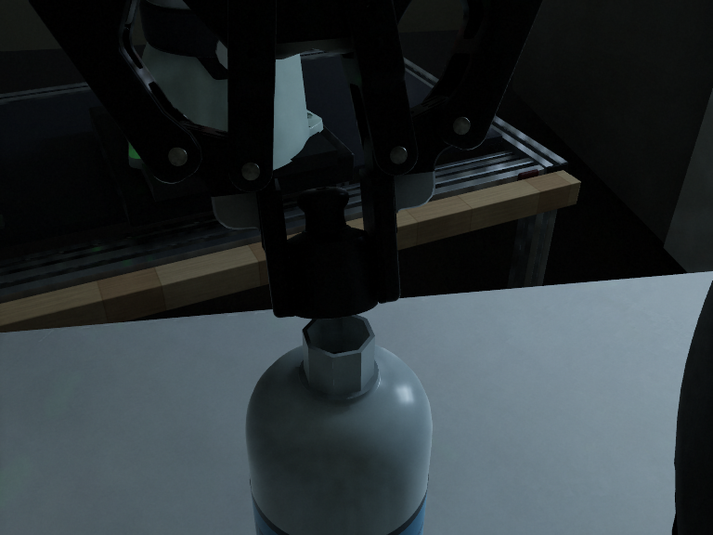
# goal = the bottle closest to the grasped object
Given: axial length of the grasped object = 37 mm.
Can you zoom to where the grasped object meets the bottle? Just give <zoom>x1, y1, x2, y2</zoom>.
<zoom>210, 110, 510, 410</zoom>
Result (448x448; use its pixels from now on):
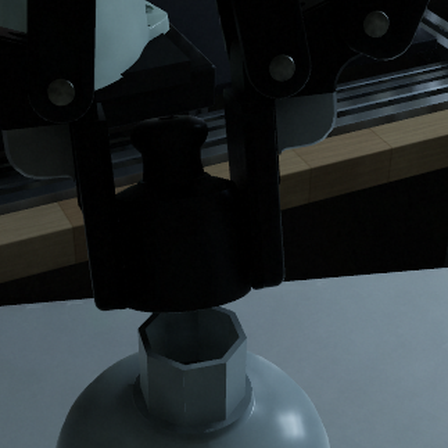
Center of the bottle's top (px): (192, 333)
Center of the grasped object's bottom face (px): (186, 295)
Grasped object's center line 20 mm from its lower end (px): (176, 200)
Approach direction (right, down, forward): [-0.01, 0.82, 0.58]
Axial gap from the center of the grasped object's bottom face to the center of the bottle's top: 6.1 mm
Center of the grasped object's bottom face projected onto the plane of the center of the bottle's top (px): (187, 318)

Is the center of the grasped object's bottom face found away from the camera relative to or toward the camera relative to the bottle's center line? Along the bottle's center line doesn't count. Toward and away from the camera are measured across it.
Away

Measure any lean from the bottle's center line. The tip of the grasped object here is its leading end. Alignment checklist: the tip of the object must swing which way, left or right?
left

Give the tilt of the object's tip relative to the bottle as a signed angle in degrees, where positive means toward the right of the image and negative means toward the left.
+6°

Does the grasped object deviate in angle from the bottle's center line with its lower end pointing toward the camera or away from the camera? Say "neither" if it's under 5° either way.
Toward

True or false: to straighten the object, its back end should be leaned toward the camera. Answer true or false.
true

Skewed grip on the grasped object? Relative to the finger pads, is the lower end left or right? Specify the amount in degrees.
0°
